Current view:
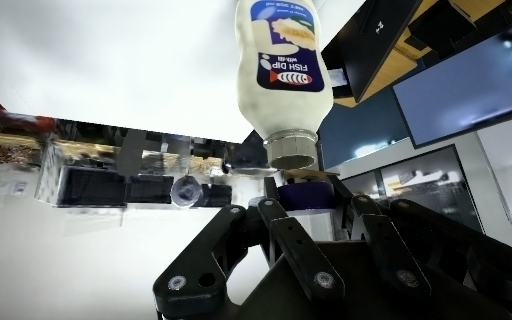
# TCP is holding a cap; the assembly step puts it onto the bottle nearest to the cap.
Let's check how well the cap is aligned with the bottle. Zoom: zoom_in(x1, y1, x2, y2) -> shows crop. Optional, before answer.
zoom_in(230, 140, 340, 250)
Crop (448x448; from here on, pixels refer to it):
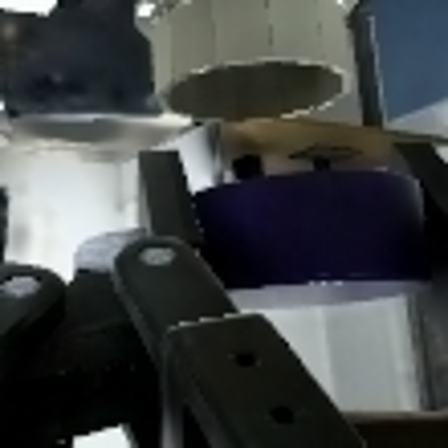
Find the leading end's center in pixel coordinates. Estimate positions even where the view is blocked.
(294, 196)
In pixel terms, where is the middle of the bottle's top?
(254, 94)
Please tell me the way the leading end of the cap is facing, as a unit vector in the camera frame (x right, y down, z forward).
[-0.04, -0.94, 0.33]
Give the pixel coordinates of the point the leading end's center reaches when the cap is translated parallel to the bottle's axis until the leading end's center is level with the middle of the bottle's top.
(283, 90)
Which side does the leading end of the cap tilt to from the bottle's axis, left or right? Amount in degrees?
0°
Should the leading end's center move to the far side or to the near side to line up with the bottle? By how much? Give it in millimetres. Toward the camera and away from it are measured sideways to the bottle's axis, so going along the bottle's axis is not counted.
Can't tell exactly from this view: probably between 6 mm to the near side and 4 mm to the far side. A closer look or another angle would help.
